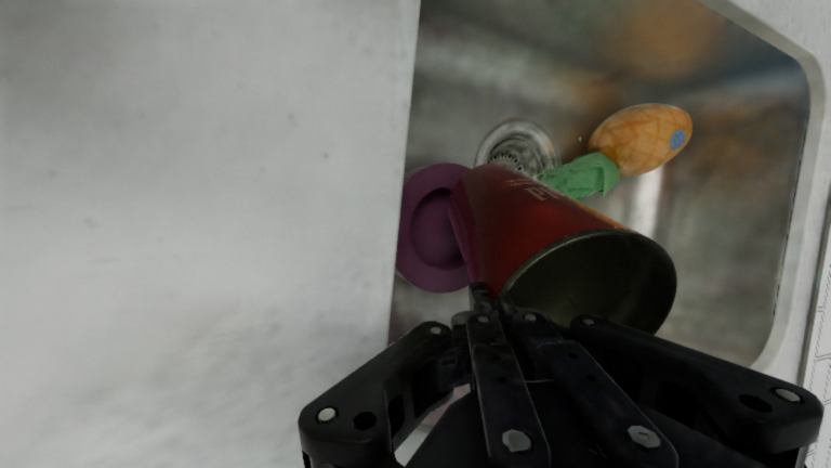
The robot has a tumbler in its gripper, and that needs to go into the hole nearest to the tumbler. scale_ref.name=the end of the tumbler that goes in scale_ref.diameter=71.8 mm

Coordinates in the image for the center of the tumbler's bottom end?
(488, 202)
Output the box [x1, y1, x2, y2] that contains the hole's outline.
[409, 186, 483, 270]
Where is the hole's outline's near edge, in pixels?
(409, 226)
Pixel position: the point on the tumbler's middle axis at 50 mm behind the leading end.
(510, 229)
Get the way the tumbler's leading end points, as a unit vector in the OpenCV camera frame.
[-0.12, -0.45, 0.88]
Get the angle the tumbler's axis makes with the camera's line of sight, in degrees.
29°
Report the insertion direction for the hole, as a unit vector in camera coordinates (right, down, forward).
[-0.39, -0.10, 0.92]
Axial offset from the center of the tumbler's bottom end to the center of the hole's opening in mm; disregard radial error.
21.5 mm
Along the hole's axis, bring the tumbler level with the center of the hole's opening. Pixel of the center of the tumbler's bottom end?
(473, 202)
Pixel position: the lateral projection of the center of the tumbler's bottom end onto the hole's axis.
(461, 231)
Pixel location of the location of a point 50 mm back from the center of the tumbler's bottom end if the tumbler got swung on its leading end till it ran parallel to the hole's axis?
(530, 203)
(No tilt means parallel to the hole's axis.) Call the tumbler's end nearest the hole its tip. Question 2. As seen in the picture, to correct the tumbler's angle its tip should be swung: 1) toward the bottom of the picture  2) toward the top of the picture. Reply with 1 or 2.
1
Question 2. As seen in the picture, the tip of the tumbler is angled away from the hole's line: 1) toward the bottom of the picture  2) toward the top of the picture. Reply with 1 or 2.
2
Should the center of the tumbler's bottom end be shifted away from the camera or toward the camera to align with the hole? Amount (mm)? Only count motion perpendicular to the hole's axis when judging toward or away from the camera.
toward, 23.1 mm
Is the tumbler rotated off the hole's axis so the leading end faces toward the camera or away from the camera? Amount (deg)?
away, 14°
